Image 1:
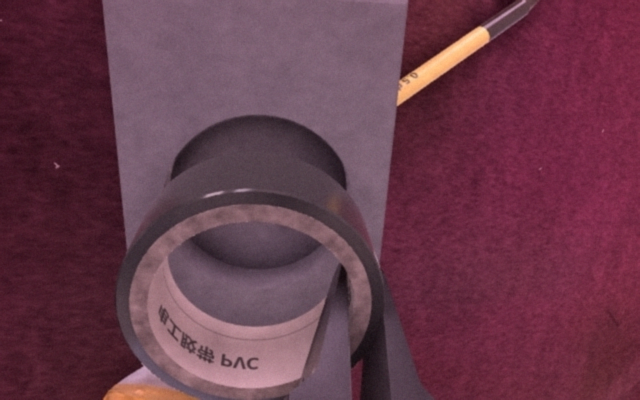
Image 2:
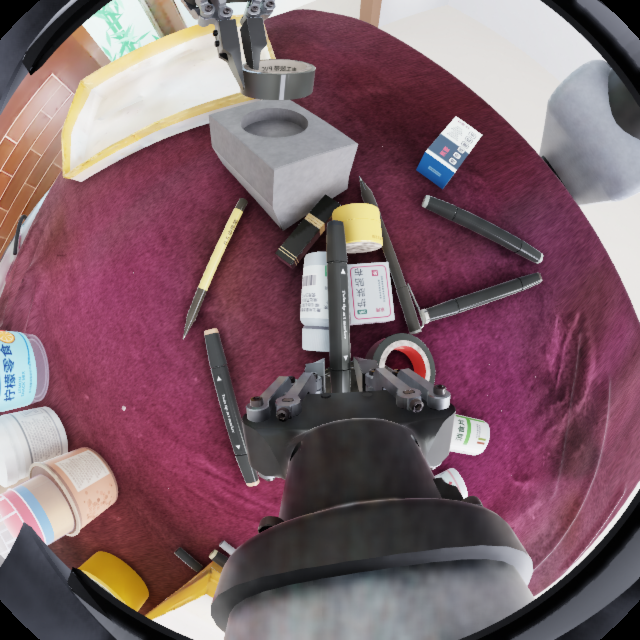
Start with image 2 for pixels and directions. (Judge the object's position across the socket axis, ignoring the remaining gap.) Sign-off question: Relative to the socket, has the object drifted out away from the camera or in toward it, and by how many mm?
Out away from the camera, 0.8 mm
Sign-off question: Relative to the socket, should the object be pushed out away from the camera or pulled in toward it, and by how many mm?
In toward the camera, 0.8 mm
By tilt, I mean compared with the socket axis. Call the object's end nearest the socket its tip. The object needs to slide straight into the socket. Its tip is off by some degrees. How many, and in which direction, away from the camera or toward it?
4 degrees, toward the camera.
